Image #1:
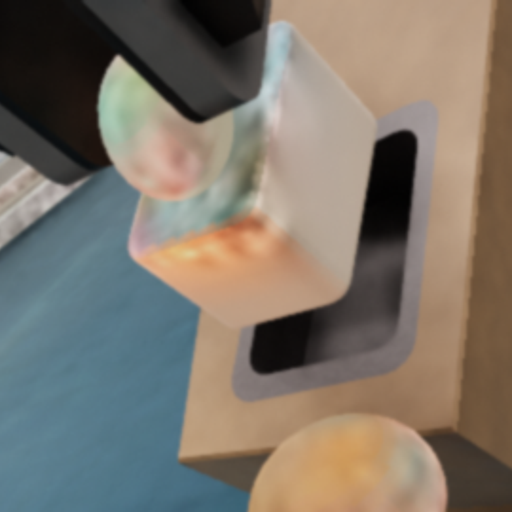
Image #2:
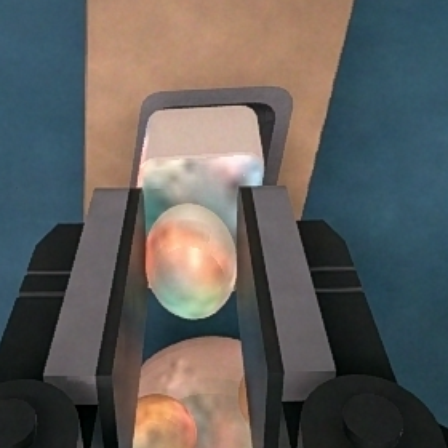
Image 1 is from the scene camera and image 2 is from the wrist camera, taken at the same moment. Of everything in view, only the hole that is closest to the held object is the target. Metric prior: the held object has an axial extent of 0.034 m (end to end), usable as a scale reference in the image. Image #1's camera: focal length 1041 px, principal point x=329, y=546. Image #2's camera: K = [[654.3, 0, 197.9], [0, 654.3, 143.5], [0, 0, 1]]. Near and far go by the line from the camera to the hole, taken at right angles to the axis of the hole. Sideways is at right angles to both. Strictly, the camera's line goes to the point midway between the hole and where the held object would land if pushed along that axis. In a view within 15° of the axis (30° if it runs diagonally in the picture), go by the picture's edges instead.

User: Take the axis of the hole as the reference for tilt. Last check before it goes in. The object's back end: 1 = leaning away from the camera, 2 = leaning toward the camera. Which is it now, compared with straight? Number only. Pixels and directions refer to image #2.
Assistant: 2
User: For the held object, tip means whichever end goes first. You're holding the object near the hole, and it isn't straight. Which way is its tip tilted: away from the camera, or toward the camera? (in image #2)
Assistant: away
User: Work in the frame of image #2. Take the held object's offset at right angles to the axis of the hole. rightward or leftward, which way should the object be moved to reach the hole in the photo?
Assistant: rightward
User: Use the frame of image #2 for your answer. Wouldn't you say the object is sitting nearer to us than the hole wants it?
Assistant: Yes
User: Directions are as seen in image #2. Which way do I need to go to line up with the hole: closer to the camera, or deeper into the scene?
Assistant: Deeper into the scene.
